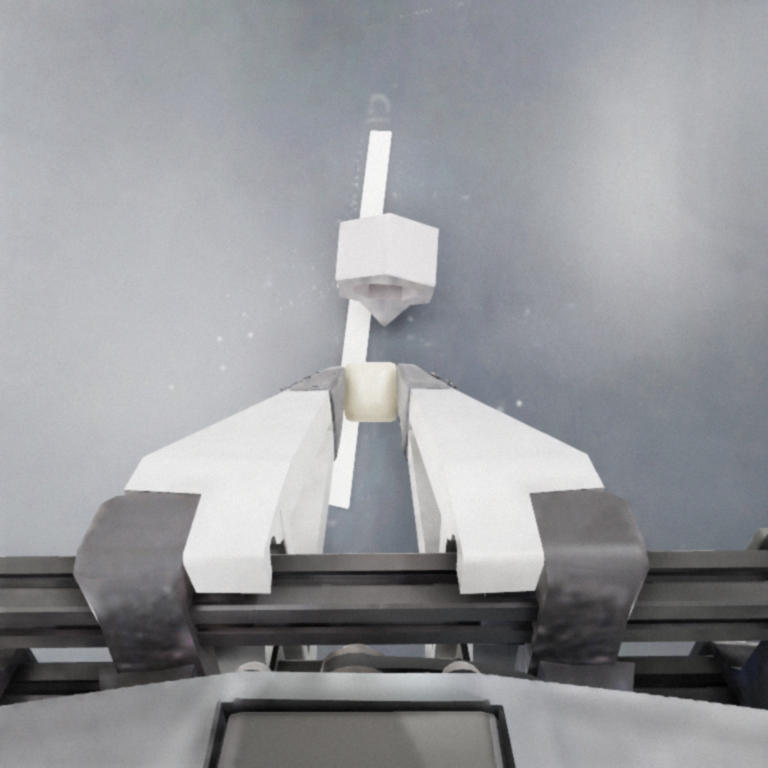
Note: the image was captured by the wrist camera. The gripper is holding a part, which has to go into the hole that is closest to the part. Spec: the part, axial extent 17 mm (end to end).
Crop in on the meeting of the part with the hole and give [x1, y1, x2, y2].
[260, 230, 480, 450]
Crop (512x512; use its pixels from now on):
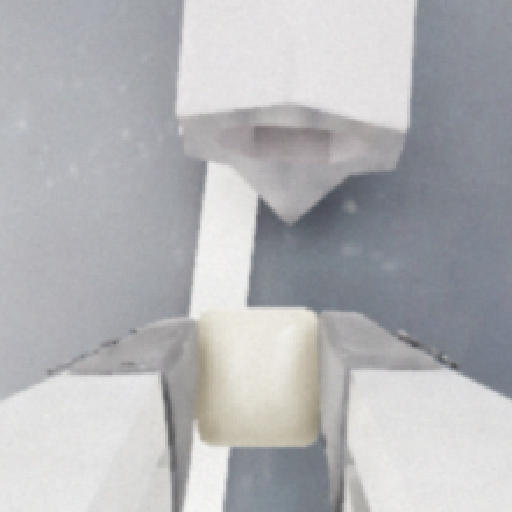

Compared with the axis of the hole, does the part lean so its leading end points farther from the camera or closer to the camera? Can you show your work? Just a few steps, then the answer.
If it were straight, the part would be seen about 80° from end-on
It's seen about 77° from end-on
Its rear end leans 80 - 77 = 3° closer to the camera, so its leading end points farther from the camera
Answer: farther

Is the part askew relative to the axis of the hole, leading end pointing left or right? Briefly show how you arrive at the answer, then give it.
Leading end at [258, 311]
10 mm back along its center line: [258, 388]
If it were straight, that would be at [252, 388]
The difference has a component of 5.7 px right
At about 7.93 px/mm, that's 5.7 / 7.93 = 0.7 mm
Its rear end leans asin(0.7 / 10) = 4° that way, so its leading end points left
Answer: left
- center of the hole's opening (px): [291, 144]
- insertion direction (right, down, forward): [0.07, -0.99, 0.14]
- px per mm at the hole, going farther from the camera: 2.3
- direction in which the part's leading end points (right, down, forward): [-0.01, -0.98, 0.20]
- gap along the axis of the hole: 22.1 mm
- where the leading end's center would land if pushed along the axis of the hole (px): [270, 144]
